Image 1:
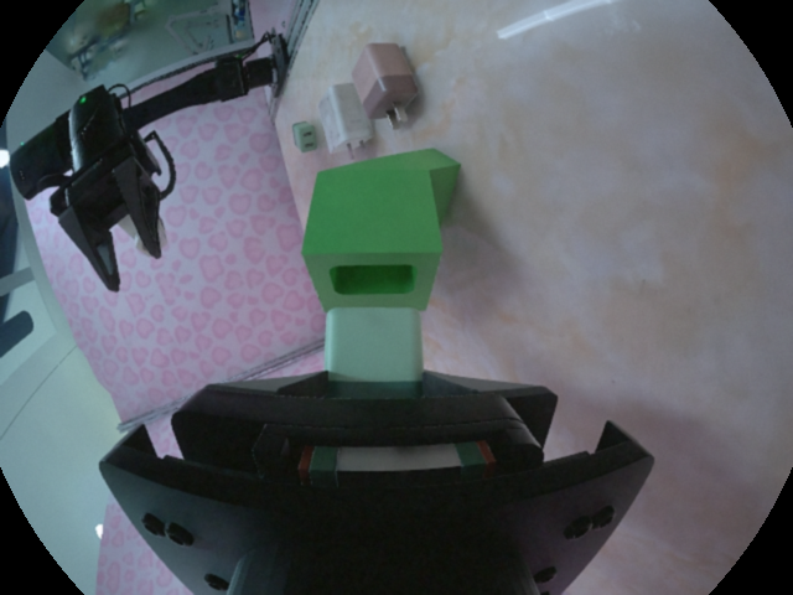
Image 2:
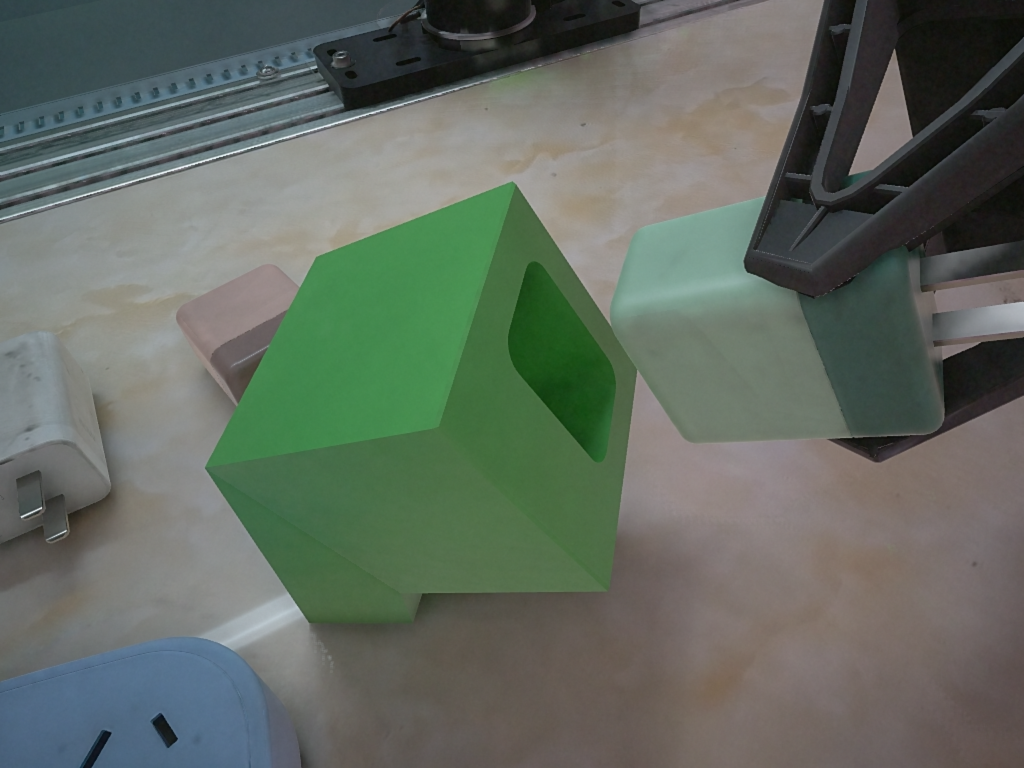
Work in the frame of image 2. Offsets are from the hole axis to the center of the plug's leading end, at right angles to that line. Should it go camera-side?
Yes.

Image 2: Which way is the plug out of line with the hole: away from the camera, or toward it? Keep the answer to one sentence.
It is out of line away from the camera.

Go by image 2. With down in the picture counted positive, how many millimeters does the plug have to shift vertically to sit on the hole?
1 mm

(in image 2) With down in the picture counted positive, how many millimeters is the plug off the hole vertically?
-1 mm

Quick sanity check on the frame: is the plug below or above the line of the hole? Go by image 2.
Above

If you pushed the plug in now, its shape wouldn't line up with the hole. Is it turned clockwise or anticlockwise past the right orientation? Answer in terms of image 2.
It's turned clockwise past it.

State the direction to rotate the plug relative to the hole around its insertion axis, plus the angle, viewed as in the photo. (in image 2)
counterclockwise, 2°

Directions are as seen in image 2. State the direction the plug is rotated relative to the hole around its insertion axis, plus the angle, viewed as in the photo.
clockwise, 2°

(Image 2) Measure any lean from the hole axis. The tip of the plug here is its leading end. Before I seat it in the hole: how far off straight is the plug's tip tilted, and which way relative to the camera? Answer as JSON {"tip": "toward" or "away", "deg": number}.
{"tip": "away", "deg": 5}

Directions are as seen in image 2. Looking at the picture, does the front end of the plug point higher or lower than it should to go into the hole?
higher

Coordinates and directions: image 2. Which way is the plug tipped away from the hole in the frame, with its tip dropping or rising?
rising
